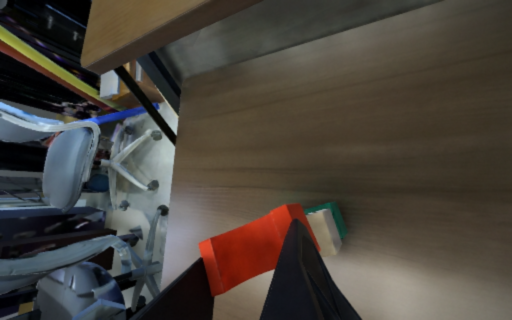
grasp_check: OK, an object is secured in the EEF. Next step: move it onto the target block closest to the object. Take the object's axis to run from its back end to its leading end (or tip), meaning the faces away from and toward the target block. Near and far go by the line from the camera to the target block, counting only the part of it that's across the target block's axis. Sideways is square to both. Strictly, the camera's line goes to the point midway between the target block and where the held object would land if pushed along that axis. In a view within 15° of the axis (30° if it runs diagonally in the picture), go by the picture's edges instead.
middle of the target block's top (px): [288, 241]
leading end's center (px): [267, 241]
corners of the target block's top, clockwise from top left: [249, 229], [322, 210], [337, 255], [258, 268]
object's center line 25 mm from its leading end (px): [249, 249]
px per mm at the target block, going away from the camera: 1.2
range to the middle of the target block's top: 16.6 cm
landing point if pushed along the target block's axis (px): [283, 235]
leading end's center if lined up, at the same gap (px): [273, 248]

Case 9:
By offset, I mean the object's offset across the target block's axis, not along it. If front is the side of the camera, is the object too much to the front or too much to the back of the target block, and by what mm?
Too much to the back, 2 mm.

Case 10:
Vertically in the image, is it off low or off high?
High

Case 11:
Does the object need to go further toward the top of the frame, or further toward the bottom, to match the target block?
Further toward the bottom

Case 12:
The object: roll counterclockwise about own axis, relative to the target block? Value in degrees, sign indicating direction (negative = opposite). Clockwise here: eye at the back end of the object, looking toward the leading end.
7

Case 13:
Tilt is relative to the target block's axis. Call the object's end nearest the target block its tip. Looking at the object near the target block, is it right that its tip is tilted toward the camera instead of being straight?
No
